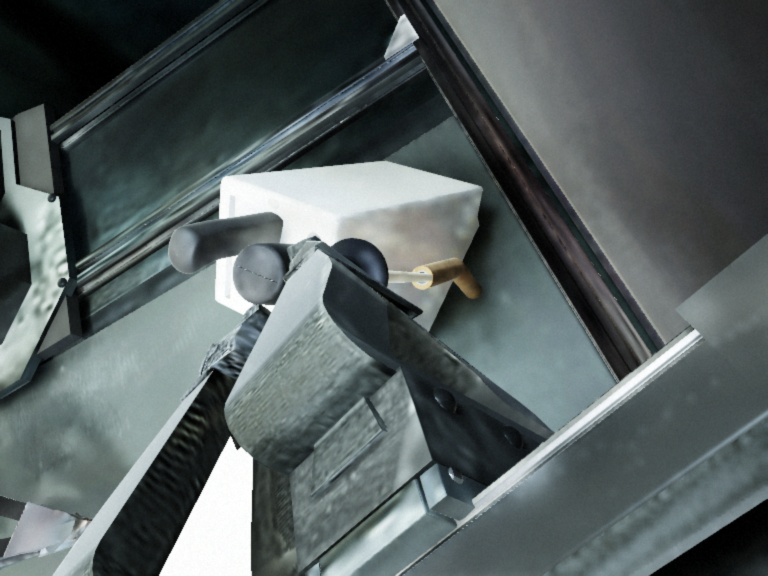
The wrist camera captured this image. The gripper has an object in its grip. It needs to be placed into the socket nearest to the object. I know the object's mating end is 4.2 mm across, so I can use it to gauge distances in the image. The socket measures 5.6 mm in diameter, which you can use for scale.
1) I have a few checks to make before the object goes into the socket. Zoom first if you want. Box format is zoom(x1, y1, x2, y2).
zoom(390, 230, 490, 330)
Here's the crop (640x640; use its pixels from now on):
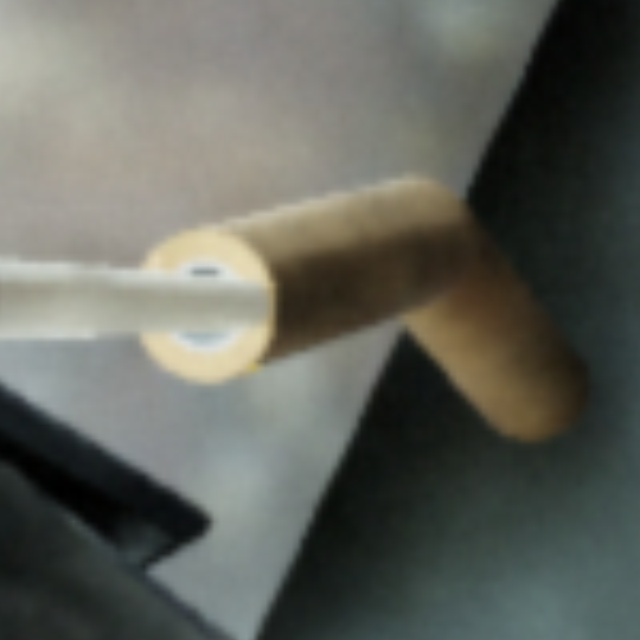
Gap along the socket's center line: 0.26 cm
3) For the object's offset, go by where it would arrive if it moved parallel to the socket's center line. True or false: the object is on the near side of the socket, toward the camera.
True
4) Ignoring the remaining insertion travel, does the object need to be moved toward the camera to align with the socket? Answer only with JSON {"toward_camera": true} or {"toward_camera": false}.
{"toward_camera": false}
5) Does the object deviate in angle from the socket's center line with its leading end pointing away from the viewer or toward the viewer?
Away
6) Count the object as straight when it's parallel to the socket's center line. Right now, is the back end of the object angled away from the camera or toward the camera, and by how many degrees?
Toward the camera, 2.6 degrees
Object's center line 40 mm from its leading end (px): (45, 300)
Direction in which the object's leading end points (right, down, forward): [0.38, -0.01, 0.93]
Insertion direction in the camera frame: [0.39, -0.12, 0.91]
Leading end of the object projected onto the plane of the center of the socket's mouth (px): (260, 301)
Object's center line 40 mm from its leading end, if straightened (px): (35, 371)
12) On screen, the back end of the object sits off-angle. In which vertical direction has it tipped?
Up
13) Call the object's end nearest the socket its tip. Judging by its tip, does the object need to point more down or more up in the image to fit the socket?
up
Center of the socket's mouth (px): (204, 306)
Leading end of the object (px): (249, 304)
